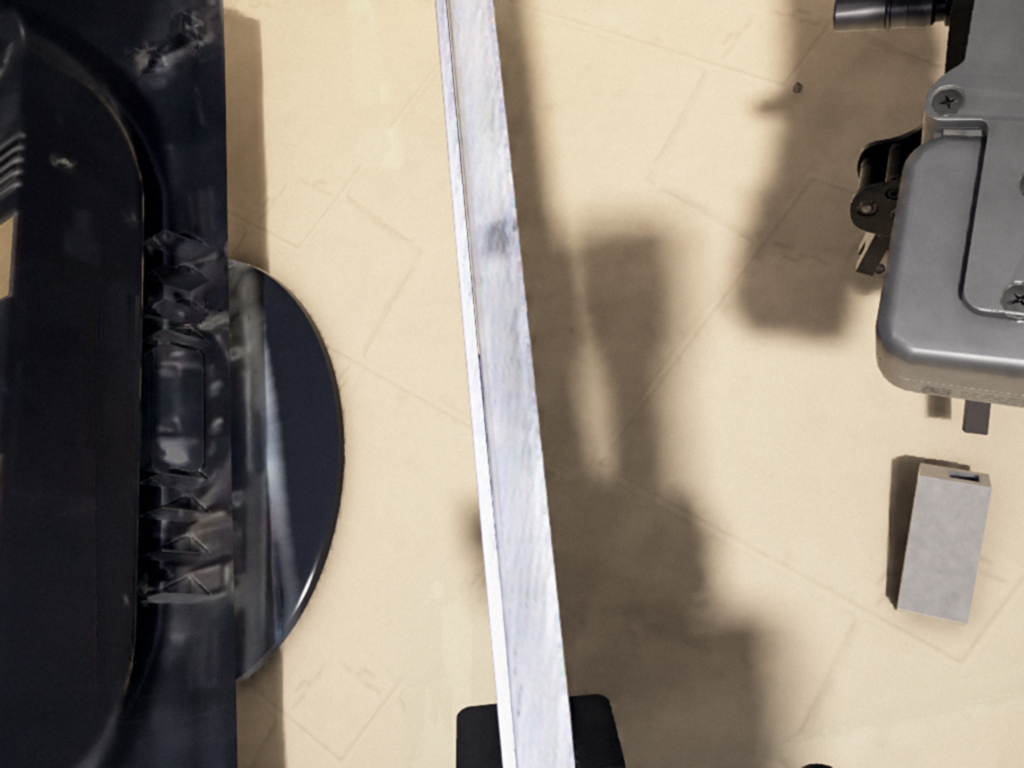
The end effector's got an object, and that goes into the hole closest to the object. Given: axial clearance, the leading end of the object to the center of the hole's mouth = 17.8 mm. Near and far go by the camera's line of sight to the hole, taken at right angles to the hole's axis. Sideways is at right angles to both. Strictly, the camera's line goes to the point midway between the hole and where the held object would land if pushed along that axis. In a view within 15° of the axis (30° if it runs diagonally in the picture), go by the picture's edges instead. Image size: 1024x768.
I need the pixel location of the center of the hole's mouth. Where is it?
(964, 476)
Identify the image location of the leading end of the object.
(974, 432)
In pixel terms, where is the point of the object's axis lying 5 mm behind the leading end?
(976, 419)
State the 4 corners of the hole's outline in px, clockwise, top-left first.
(949, 470), (978, 475), (979, 482), (949, 477)
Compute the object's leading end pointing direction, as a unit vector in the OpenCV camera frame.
[-0.08, 0.99, 0.08]
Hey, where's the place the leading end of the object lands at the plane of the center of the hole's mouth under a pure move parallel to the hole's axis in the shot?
(966, 480)
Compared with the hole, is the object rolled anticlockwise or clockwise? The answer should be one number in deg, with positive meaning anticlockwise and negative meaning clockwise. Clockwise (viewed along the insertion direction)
+2
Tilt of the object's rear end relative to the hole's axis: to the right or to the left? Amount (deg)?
3° left
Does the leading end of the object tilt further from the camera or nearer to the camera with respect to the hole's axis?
nearer
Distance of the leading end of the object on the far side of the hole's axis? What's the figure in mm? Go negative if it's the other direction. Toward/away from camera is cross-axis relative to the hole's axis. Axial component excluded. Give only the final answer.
-6
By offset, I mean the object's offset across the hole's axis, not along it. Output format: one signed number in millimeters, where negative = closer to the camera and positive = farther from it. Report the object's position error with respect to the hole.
-6
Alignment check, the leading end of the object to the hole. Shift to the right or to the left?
left
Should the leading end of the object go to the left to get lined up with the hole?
yes
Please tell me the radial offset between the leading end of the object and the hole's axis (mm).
6
